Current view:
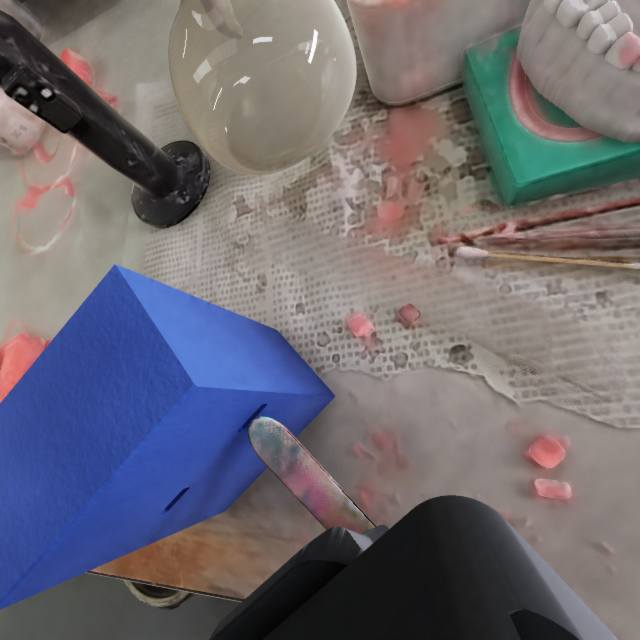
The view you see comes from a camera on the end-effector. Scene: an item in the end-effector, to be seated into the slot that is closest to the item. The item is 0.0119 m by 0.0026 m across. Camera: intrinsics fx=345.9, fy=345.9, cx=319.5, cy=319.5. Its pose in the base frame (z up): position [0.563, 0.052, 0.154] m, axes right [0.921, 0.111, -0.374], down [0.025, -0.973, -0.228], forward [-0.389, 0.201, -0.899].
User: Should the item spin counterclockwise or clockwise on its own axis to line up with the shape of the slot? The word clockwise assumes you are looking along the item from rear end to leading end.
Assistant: Counterclockwise
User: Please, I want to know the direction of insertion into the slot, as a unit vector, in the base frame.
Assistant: [-0.77, 0.64, 0.00]
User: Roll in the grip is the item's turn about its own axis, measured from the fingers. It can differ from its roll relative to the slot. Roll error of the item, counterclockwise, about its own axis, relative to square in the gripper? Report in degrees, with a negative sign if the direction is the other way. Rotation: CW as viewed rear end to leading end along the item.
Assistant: -11.2
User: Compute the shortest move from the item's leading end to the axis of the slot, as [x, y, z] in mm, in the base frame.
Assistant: [-0.5, -0.6, -2.4]
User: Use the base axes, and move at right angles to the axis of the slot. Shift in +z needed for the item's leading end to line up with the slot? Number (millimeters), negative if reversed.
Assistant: -2.4
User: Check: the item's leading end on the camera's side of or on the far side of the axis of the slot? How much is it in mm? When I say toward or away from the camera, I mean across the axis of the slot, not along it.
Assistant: Camera's side, 2.5 mm
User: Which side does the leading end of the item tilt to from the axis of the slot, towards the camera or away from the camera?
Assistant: Towards
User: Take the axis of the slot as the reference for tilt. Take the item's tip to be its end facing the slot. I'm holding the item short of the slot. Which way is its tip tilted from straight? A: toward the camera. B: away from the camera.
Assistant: A
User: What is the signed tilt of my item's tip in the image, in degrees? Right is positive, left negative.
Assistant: -6.8°
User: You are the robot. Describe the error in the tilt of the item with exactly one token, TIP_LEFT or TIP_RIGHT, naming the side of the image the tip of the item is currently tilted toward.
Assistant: TIP_LEFT
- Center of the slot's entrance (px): (252,418)
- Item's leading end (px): (252,420)
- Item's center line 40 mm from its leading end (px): (342,517)
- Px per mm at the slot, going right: 3.3
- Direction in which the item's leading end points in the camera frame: [-0.69, -0.72, 0.06]
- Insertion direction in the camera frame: [-0.63, -0.64, 0.43]
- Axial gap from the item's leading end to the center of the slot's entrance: 1.6 mm
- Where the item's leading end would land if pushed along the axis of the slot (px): (249,416)
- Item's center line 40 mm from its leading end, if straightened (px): (337,539)
